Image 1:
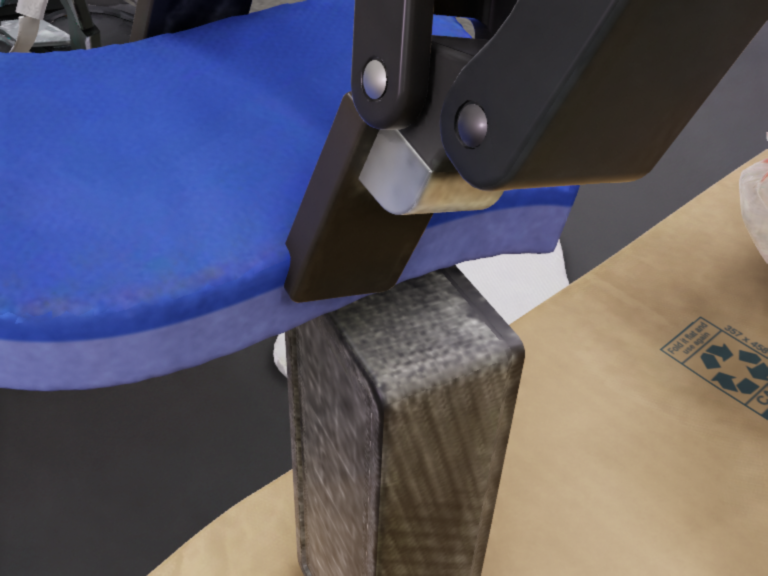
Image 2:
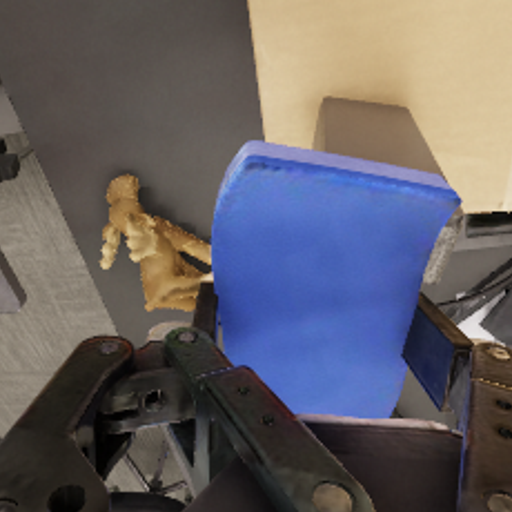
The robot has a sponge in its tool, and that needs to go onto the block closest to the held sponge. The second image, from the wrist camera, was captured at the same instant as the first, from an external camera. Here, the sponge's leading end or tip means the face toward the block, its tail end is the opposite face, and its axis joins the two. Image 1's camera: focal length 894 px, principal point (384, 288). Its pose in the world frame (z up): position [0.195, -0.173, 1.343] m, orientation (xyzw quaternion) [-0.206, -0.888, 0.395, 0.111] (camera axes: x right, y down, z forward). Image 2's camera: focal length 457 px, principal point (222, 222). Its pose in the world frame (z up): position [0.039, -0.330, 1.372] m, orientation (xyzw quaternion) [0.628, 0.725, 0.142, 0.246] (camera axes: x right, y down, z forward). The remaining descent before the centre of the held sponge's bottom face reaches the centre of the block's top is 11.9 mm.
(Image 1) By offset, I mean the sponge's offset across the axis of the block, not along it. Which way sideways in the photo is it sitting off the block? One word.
left

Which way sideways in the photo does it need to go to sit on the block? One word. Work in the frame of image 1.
right

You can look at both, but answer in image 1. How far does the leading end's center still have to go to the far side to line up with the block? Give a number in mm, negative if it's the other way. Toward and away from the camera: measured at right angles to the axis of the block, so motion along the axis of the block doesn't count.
-13.4

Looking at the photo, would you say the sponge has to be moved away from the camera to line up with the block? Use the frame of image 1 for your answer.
No

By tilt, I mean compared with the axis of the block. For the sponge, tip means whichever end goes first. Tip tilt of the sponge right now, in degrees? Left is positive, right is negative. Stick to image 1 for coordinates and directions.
+7°

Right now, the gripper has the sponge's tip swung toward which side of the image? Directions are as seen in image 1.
Left

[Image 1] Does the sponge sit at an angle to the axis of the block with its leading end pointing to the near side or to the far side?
far side
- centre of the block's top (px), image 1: (395, 288)
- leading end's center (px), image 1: (252, 200)
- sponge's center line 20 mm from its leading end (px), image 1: (259, 118)
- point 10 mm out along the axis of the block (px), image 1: (398, 249)
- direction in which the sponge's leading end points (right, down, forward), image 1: [-0.17, 0.68, 0.71]
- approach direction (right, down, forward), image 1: [-0.04, 0.75, 0.66]
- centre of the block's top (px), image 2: (383, 243)
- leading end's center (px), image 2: (307, 294)
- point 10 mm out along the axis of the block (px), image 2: (387, 259)
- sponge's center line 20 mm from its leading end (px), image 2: (315, 330)
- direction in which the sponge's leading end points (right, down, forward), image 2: [0.04, -0.46, 0.89]
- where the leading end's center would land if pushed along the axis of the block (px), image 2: (308, 274)
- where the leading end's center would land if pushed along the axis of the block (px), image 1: (255, 246)
